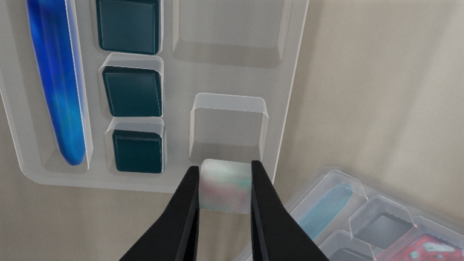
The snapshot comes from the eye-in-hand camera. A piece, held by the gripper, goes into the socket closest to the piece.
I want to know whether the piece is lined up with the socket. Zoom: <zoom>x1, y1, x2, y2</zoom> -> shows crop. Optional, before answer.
<zoom>130, 60, 290, 220</zoom>
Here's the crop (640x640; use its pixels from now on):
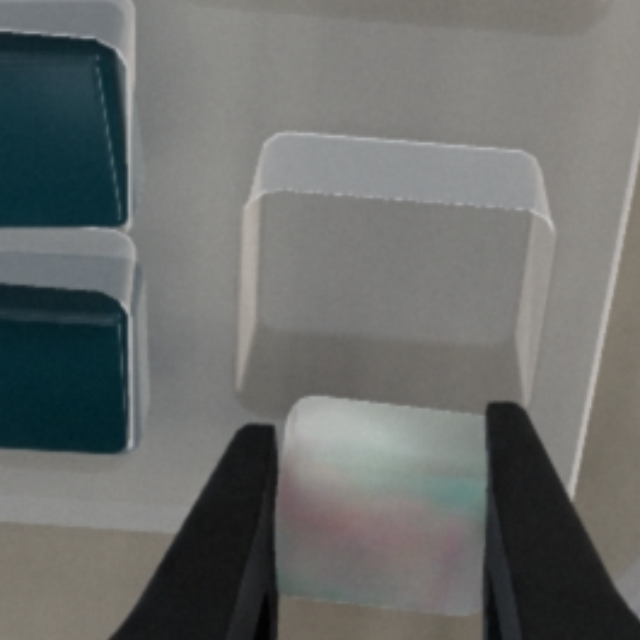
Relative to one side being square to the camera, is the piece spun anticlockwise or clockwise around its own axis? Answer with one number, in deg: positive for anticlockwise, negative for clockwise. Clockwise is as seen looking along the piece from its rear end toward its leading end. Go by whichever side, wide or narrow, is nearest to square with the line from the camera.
-8
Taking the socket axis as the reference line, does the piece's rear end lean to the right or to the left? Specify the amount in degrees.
0°
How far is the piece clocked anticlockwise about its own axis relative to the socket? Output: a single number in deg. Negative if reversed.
-4
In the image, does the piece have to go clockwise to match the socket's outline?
No.
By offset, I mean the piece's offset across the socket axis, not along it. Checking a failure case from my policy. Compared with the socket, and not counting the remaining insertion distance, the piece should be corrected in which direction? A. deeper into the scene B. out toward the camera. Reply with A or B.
B
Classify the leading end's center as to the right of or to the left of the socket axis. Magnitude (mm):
Right, 0.4 mm
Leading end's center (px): (390, 470)
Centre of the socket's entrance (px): (390, 318)
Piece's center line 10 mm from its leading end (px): (389, 547)
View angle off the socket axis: 39°
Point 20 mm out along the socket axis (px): (386, 461)
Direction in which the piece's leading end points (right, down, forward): [0.01, -0.61, 0.79]
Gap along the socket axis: 10.7 mm
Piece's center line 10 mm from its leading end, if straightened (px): (388, 546)
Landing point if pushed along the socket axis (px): (392, 395)
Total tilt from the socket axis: 0°
